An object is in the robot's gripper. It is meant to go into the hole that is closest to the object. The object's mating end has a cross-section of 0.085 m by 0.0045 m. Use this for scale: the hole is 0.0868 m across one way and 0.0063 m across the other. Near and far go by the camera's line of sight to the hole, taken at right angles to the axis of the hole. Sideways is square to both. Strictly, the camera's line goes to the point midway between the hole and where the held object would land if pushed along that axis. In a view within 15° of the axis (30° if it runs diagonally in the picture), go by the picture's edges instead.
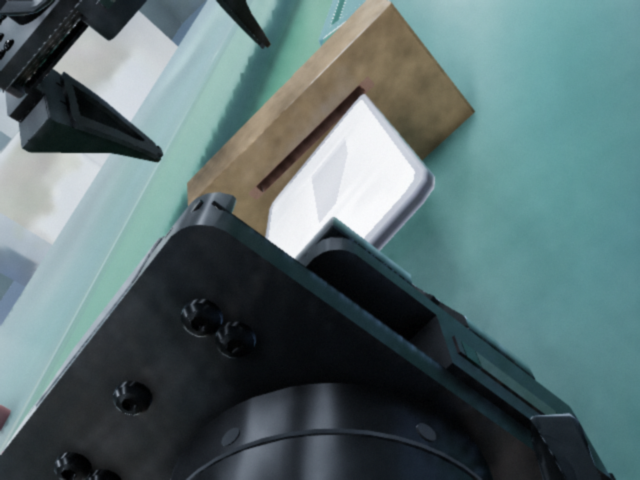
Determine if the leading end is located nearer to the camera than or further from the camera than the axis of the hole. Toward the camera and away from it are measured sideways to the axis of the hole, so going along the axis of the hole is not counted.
Further
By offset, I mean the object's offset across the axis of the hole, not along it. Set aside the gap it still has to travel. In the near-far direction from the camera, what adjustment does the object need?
Move it nearer the camera.
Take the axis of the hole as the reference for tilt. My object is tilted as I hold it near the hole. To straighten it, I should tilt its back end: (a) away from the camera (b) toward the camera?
a
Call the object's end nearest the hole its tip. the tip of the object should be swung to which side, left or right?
left
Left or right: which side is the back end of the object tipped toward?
Left
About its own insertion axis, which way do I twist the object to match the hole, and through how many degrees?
Clockwise, through 7 degrees.
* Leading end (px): (318, 152)
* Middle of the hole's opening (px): (310, 140)
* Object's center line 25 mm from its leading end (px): (319, 163)
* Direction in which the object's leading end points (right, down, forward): [-0.03, -0.37, 0.93]
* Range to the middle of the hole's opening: 34.4 cm
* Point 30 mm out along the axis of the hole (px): (321, 158)
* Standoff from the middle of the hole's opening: 17.0 mm
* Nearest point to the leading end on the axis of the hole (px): (316, 150)
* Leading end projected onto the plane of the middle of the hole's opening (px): (312, 142)
